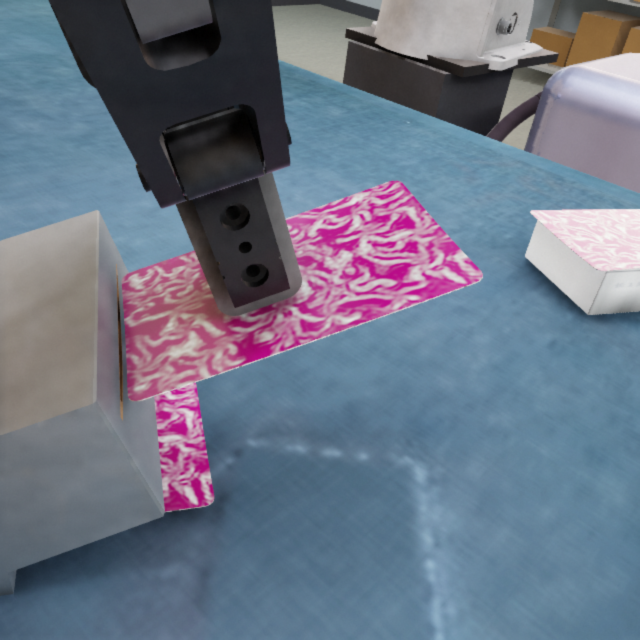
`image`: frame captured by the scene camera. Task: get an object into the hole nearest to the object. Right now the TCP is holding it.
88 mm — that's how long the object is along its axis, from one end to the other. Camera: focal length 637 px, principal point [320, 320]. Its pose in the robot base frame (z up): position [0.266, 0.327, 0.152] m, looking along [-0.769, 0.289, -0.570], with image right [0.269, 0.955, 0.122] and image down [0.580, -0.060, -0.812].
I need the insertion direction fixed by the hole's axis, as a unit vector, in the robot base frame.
[0.00, -0.94, -0.33]
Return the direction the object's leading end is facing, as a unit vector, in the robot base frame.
[0.01, -0.94, -0.34]
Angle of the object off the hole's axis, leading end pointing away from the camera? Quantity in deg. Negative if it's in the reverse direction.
0
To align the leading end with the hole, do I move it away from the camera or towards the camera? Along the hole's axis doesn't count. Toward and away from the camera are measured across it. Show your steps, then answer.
Leading end at [124, 332], hole at [119, 331]
Gap along the axis ≈ 2.6 mm
Pushed straight in, it lands at [115, 335]
Its miss has a component of 5.9 px towards the camera
Scale that way ≈ 0.83 px/mm
Offset = 5.9 / 0.83 = 7.1 mm
So: Away
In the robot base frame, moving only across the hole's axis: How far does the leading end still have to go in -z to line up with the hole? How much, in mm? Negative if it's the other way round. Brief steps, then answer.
Move down in the image ≈ -0.8 mm, along [0.57, 0.27, -0.77]
Move away from the camera ≈ 7.0 mm, along [-0.82, 0.19, -0.54]
z: -0.8 × -0.77 + 7.0 × -0.54 = -3.2 mm
So: 3.2
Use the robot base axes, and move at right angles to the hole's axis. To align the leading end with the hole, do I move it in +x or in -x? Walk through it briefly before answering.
Move down in the image ≈ -0.8 mm, along [0.57, 0.27, -0.77]
Move away from the camera ≈ 7.0 mm, along [-0.82, 0.19, -0.54]
x: -0.8 × 0.57 + 7.0 × -0.82 = -6.2 mm
So: -x
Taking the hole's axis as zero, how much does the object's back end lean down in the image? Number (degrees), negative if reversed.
-1
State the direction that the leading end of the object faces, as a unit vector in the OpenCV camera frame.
[-0.94, 0.34, -0.08]
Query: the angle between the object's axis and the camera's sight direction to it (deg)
78°
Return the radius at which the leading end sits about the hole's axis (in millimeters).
7.1 mm
